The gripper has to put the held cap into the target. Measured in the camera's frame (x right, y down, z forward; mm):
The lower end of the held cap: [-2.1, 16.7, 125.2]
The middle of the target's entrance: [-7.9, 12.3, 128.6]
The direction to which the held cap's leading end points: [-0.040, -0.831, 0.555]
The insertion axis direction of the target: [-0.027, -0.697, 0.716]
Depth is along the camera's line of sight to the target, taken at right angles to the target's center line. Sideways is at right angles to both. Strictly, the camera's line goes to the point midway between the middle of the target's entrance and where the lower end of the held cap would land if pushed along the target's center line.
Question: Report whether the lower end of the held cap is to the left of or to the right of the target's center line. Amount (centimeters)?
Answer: right, 0.57 cm
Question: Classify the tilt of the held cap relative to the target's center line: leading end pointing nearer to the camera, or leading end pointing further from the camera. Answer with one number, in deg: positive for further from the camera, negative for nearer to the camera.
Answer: -12.0
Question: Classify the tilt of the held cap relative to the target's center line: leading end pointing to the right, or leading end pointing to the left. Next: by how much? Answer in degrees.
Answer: left, 1.1°
